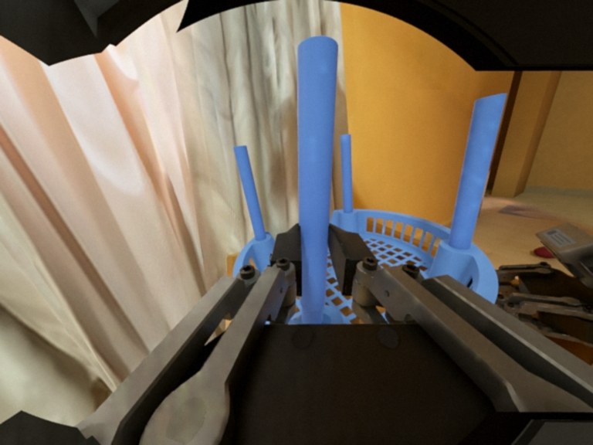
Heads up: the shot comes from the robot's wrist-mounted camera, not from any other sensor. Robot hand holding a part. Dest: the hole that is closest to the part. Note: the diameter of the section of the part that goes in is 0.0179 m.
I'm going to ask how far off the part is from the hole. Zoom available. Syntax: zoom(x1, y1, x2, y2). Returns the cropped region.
zoom(260, 250, 380, 370)
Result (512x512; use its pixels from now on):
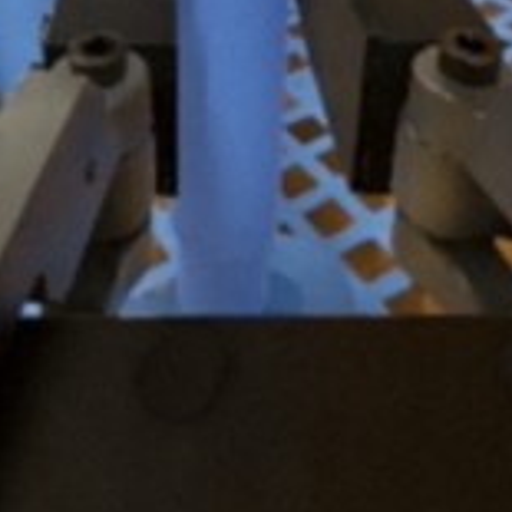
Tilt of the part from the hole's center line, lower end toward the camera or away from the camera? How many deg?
toward, 1°
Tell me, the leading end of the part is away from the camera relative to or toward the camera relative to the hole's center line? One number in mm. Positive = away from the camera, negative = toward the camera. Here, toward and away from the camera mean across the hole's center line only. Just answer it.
0.7
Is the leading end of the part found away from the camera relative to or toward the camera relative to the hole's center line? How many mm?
away, 0.7 mm
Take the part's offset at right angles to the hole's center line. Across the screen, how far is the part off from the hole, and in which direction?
7.2 mm to the left
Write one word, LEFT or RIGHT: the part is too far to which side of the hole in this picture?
LEFT
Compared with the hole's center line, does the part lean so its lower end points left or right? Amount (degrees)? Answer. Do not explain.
left, 7°
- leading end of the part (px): (221, 295)
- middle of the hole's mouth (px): (258, 306)
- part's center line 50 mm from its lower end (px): (225, 85)
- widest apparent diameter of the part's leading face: 89 px
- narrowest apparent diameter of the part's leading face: 75 px
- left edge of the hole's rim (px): (212, 311)
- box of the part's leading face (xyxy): [177, 259, 265, 335]
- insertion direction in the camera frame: [0.14, 0.93, 0.35]
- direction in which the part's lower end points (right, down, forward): [0.01, 0.94, 0.33]
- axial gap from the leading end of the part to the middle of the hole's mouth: 3.4 mm
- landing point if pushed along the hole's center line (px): (223, 307)
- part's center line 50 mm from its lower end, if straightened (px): (191, 91)
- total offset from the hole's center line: 7.2 mm
